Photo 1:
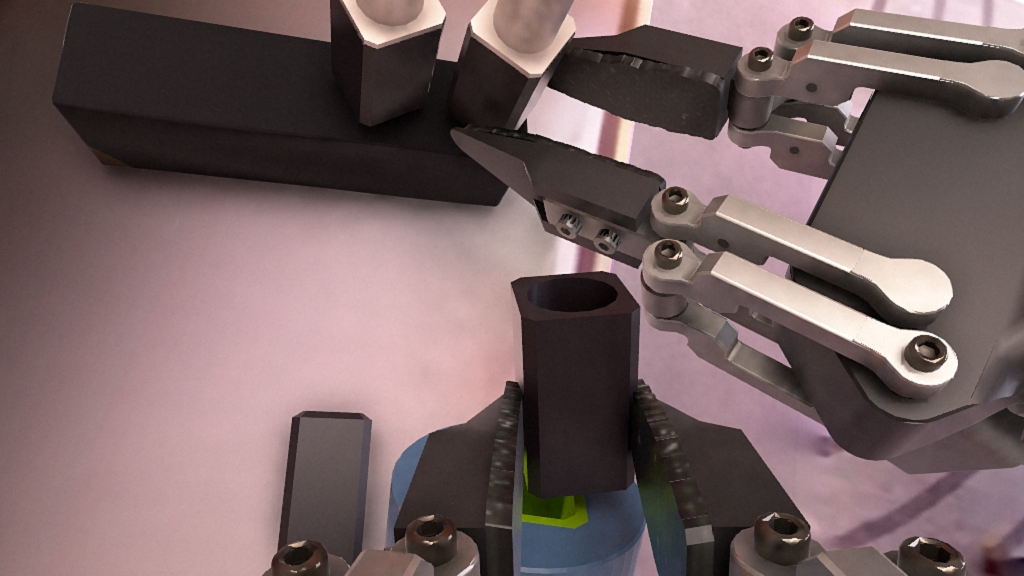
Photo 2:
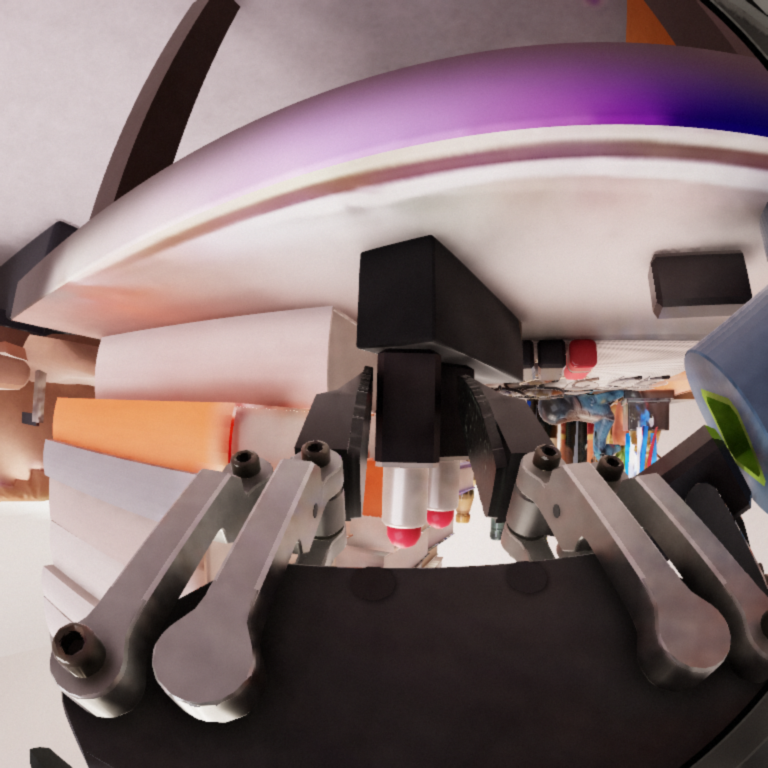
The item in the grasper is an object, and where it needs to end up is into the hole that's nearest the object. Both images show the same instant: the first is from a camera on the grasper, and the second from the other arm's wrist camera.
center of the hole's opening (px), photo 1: [520, 481]
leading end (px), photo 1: [573, 468]
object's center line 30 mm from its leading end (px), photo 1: [572, 336]
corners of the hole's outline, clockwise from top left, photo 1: [472, 447], [569, 460], [576, 521], [462, 505]
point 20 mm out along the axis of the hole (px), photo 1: [534, 394]
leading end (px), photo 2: [733, 459]
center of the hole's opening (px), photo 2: [733, 434]
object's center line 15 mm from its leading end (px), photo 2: [687, 493]
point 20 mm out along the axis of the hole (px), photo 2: [676, 475]
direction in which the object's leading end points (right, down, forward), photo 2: [0.58, -0.61, -0.54]
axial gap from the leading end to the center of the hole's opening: 5.4 mm
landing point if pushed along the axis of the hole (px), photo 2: [749, 447]
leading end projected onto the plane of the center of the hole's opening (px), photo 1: [569, 491]
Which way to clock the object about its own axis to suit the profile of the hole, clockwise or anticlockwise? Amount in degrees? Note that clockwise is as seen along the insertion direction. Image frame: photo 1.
clockwise, 8 degrees
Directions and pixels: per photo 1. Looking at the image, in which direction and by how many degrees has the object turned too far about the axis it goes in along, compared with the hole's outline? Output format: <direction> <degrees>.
counterclockwise 8
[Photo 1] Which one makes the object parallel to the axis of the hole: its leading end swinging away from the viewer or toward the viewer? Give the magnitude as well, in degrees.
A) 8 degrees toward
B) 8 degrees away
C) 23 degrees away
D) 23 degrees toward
A
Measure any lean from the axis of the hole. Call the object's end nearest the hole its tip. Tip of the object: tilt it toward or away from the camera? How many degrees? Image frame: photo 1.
Toward, 8°
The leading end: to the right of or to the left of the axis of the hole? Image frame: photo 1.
right
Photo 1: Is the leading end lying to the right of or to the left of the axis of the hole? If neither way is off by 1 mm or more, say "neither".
right
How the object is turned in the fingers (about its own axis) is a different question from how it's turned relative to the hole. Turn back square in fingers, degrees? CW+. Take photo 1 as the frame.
+8°
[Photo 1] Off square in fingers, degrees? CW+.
-8°
